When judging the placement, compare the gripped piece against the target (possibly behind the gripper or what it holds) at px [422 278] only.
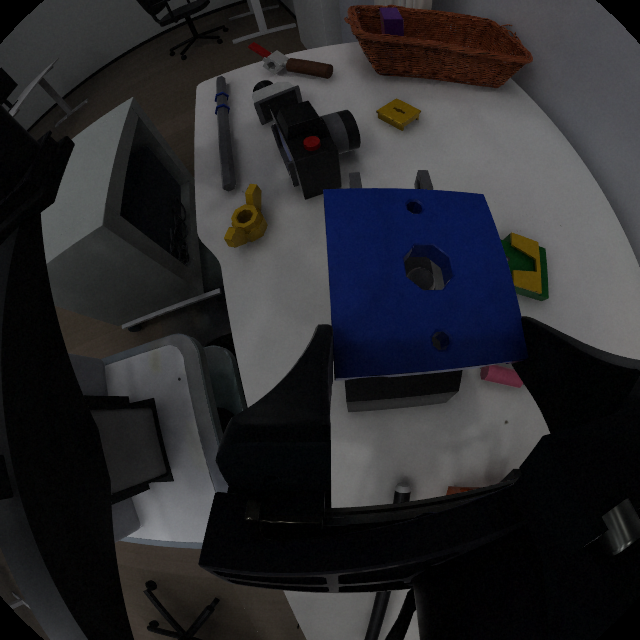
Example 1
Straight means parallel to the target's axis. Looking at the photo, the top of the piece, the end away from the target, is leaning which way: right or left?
right
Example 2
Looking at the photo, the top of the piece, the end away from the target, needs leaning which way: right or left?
left
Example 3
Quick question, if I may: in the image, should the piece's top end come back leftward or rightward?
It should come back 4.4° leftward.
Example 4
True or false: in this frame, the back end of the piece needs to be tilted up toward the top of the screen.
False
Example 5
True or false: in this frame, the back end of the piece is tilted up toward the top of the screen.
True
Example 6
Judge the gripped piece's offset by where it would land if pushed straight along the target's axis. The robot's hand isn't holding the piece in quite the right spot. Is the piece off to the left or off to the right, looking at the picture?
It's off to the left.
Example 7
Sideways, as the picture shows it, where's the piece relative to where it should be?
Too far left
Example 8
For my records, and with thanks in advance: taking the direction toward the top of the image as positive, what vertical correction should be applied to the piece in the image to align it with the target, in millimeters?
+3.6 mm
